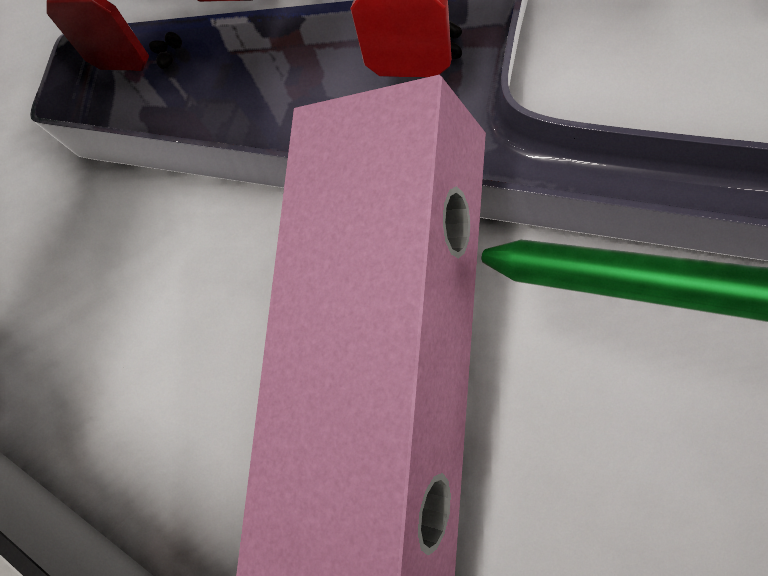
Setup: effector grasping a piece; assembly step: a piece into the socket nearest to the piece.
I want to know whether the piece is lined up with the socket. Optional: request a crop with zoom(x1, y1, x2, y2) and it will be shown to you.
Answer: zoom(380, 150, 620, 390)
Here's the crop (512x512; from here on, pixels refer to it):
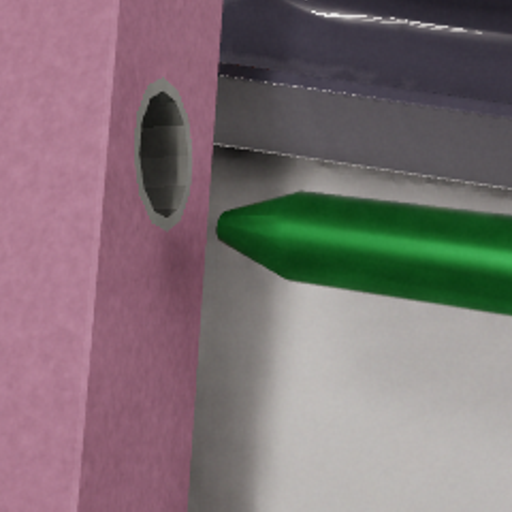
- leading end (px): (220, 226)
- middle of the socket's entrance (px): (165, 154)
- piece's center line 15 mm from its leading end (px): (365, 245)
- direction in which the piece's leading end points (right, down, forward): [-0.84, -0.16, 0.52]
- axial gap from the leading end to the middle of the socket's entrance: 7 mm

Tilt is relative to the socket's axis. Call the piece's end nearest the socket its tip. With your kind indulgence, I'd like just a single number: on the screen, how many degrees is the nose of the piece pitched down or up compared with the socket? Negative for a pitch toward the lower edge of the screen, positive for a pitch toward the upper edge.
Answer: +9°

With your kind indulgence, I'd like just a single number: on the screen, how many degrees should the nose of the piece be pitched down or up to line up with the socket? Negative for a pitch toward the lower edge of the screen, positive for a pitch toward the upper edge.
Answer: -9°

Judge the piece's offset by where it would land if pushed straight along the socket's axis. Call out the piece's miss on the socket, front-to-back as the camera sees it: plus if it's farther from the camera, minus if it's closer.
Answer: -2 mm

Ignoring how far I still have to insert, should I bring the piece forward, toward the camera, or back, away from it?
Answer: I should bring it back.
